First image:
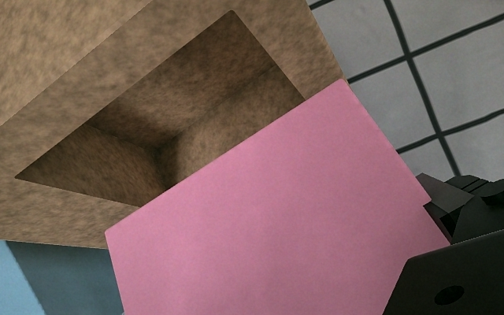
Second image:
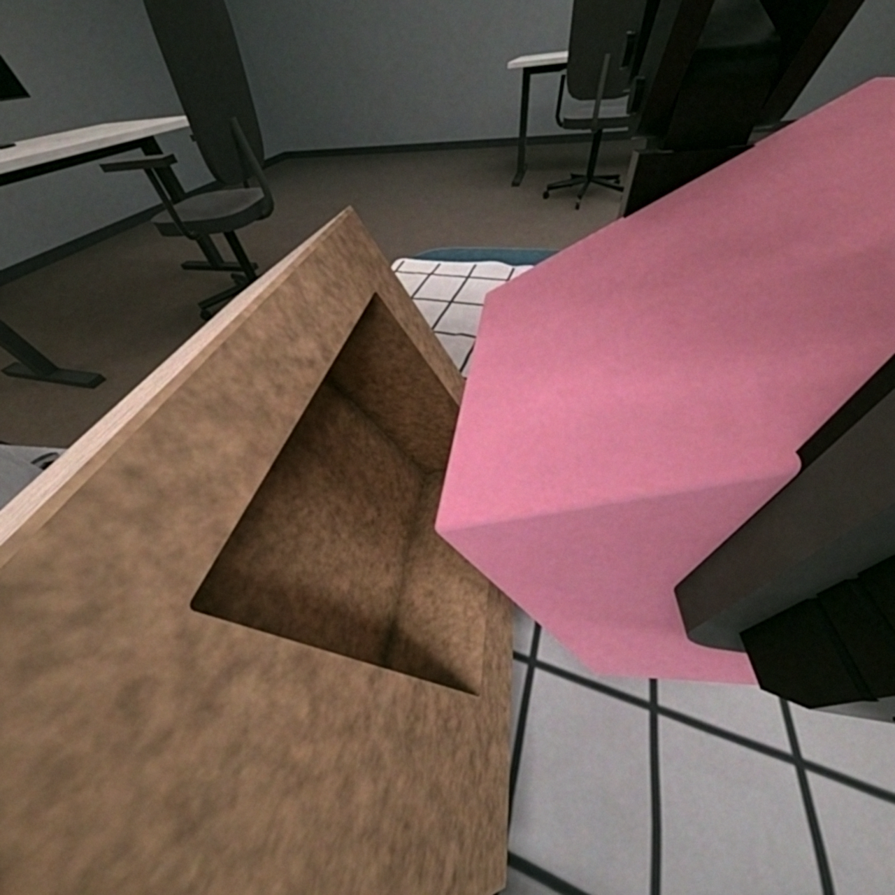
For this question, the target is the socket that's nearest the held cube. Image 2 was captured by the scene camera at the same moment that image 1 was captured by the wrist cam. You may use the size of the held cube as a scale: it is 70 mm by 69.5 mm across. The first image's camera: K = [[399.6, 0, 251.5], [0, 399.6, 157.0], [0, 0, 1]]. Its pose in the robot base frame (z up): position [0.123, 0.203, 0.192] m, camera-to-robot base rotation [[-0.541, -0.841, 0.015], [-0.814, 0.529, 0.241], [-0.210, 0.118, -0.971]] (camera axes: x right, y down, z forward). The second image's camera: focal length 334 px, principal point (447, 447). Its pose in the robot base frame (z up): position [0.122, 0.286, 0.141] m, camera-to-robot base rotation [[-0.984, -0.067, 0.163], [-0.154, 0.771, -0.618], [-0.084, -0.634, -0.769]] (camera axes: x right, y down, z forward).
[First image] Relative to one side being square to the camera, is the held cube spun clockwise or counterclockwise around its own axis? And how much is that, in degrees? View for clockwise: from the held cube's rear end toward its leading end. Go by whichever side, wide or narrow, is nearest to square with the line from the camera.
12° counterclockwise

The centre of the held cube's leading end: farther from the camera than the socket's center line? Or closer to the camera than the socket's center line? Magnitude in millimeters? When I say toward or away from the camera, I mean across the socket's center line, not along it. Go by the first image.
9.9 mm farther

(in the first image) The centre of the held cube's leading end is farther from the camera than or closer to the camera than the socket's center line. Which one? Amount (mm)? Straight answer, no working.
9.9 mm farther

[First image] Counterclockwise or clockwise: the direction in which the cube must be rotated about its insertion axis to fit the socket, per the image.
counterclockwise

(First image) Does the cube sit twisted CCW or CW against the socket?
It sits twisted 4° CW.

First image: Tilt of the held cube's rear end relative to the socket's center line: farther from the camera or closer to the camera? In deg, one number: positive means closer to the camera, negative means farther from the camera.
3

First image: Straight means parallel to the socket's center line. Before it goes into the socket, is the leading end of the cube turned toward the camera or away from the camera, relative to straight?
away
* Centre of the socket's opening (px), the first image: (194, 144)
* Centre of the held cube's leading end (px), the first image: (266, 194)
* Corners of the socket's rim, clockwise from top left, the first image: (12, 177), (232, 8), (321, 120), (174, 215)
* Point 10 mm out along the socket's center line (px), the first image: (205, 170)
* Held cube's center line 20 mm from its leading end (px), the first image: (295, 251)
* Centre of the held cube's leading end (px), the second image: (536, 474)
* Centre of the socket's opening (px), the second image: (427, 493)
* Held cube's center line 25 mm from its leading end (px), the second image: (648, 449)
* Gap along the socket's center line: 21.7 mm
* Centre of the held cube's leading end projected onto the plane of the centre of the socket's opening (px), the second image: (461, 488)
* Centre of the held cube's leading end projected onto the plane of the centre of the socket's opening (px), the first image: (240, 140)
